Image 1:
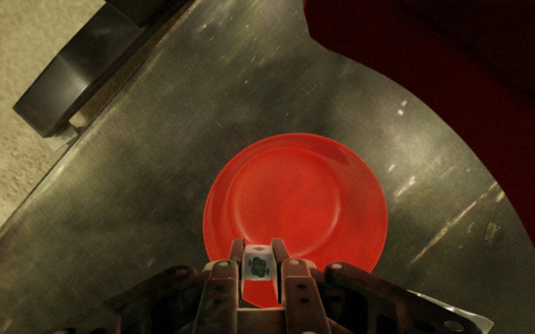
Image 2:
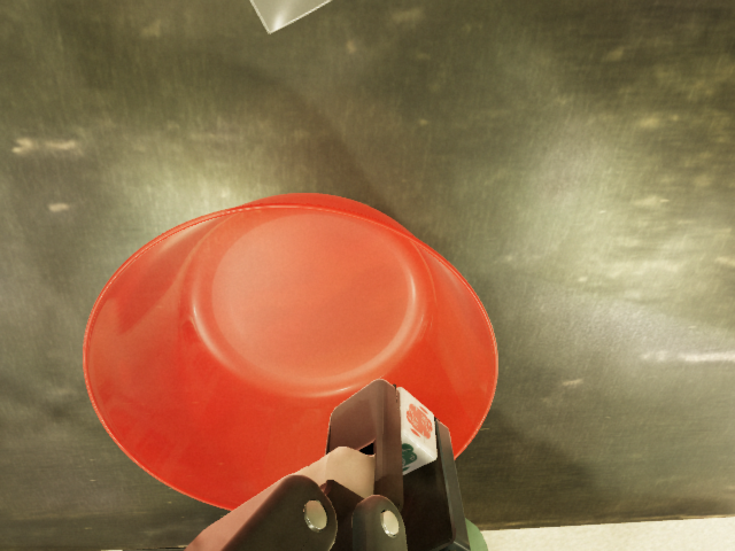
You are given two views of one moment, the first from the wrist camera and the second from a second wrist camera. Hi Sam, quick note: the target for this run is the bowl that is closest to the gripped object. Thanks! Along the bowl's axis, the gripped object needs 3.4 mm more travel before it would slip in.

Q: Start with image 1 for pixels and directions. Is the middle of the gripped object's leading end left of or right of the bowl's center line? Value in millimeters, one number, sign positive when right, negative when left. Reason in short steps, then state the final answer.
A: Leading end at (258, 257), bowl at (296, 227)
Gap along the axis ≈ 3.4 mm
Pushed straight in, it lands at (258, 254)
Its miss has a component of 42.8 px left
Scale that way ≈ 1.57 px/mm
Offset = 42.8 / 1.57 = 27.3 mm
=> -27.3

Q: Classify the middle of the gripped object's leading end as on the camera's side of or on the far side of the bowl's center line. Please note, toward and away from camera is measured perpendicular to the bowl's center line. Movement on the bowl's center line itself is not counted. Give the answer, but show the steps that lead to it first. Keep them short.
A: Image 1: leading end at (258, 257), bowl at (296, 227)
Image 2: leading end at (397, 410), bowl at (295, 392)
Let g be the gap along the axis, d the offset away from image 1's camera, and s the offset to the right in image 1
s ≈ -27.2 mm
In image 1 it looks 8.1 mm out along the axis: 0.39 g + 0.91 d + 0.18 s = 8.1
In image 2 it looks 2.4 mm out along the axis: 0.69 g - 0.65 d - 0.31 s = 2.4
Solving: g = 3.4 mm, d = 12.8 mm
=> far side

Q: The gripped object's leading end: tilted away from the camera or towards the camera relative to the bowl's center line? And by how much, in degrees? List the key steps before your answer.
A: If it were straight, the gripped object would be seen about 27° from end-on
It's seen about 20° from end-on
Its rear end leans 27 - 20 = 7° towards the camera, so its leading end points away from the camera
=> 7° away
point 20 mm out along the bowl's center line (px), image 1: (301, 240)
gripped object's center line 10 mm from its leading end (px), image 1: (258, 263)
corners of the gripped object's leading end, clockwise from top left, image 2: (358, 408), (401, 383), (435, 412), (393, 435)
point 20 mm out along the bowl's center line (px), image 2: (289, 447)
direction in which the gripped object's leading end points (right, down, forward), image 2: [0.04, -0.57, 0.82]
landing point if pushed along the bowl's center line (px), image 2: (396, 402)

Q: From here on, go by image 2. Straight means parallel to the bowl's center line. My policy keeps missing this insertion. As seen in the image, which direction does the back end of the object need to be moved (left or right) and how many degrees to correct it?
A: Right, 4 degrees

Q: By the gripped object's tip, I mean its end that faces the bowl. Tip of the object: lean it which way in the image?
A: Left
